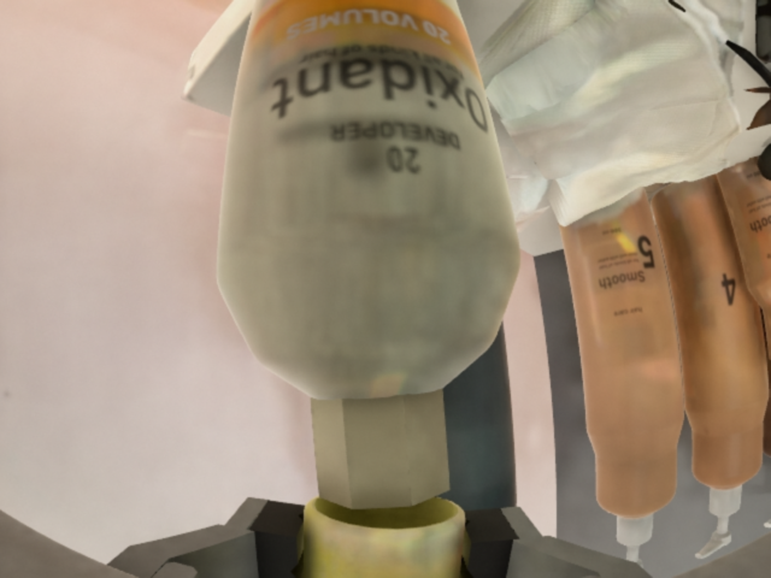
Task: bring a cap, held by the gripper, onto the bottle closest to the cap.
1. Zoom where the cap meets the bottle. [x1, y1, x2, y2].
[230, 298, 510, 578]
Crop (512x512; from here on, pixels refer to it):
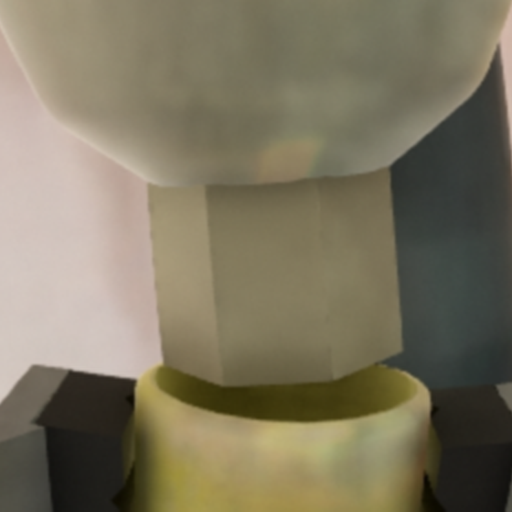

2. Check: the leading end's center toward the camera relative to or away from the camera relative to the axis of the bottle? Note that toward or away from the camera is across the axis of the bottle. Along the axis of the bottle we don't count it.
Toward

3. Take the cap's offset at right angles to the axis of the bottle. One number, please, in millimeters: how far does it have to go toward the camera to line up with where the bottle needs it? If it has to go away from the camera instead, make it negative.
-1.6 mm

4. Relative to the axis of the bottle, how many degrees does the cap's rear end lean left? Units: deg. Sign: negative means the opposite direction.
7

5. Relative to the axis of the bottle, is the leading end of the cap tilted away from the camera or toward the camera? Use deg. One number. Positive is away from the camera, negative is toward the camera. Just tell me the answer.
4
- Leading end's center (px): x=283, y=381
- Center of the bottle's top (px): x=284, y=347
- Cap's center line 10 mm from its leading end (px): x=279, y=457
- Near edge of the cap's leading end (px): x=289, y=428
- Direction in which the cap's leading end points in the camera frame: [0.05, -0.96, 0.28]
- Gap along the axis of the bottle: 3.8 mm
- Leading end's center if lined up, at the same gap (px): x=287, y=376
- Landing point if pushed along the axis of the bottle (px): x=281, y=351
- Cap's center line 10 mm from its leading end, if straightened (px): x=290, y=455
